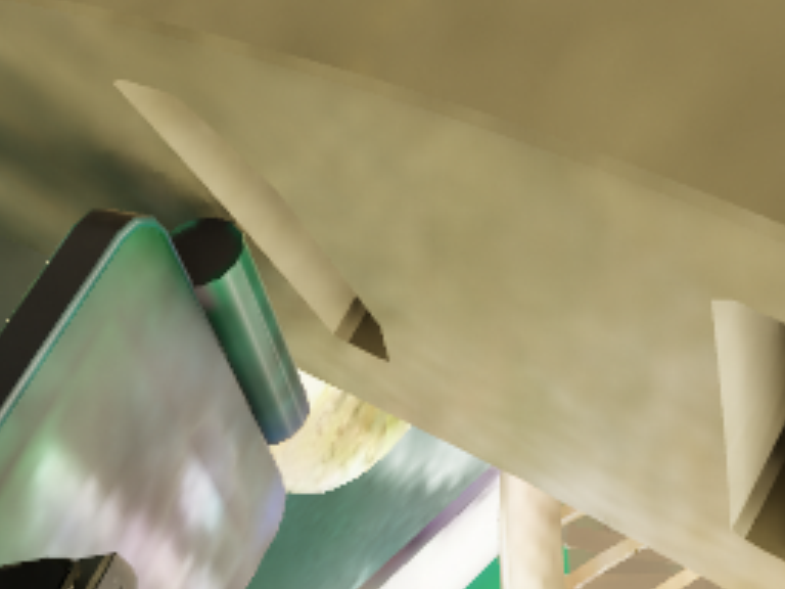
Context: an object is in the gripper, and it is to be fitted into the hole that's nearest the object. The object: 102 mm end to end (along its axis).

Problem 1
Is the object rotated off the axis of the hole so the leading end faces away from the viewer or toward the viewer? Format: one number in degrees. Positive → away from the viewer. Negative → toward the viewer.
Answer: +18
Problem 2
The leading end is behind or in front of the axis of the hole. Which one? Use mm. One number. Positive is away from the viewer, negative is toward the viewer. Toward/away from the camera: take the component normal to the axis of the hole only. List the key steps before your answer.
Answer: Leading end at [257, 305], hole at [287, 246]
Gap along the axis ≈ 3.8 mm
Pushed straight in, it lands at [276, 274]
Its miss has a component of 30.3 px away from the viewer
Scale that way ≈ 2.39 px/mm
Offset = 30.3 / 2.39 = 12.7 mm
=> +12.7
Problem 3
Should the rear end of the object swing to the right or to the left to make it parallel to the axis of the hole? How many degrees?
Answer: 0°
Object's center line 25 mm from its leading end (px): [137, 508]
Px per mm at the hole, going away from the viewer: 2.7
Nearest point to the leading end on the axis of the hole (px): [267, 280]
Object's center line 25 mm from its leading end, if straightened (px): [130, 518]
